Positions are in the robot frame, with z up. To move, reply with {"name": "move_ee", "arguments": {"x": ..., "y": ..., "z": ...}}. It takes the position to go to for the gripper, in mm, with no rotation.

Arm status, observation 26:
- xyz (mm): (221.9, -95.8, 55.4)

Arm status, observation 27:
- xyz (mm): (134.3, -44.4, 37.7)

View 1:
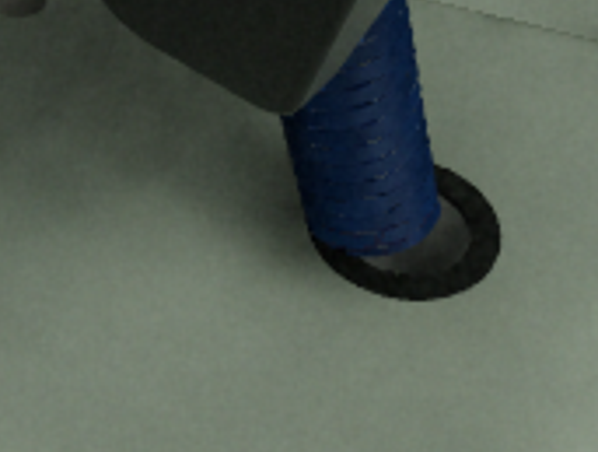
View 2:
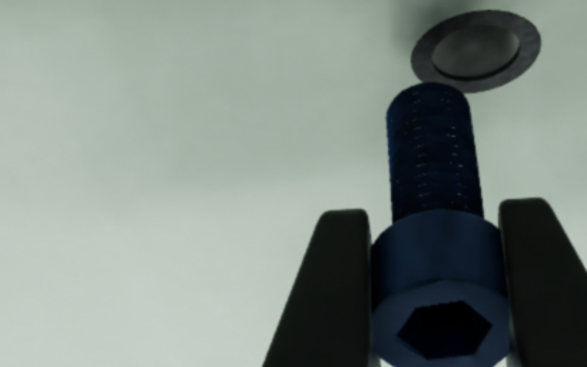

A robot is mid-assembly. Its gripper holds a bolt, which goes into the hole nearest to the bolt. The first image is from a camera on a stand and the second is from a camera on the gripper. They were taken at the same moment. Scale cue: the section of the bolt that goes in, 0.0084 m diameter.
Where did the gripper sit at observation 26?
(221.9, -95.8, 55.4)

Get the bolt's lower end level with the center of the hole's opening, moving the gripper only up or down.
{"name": "move_ee", "arguments": {"x": 134.3, "y": -44.4, "z": 31.6}}

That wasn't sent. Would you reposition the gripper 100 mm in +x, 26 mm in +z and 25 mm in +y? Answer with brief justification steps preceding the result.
Now at (134.3, -44.4, 37.7)
Move by (100.0, 25.0, 26.0)
x: 134.3 + 100.0 = 234.3
y: -44.4 + 25.0 = -19.4
z: 37.7 + 26.0 = 63.7
So: {"name": "move_ee", "arguments": {"x": 234.3, "y": -19.4, "z": 63.7}}
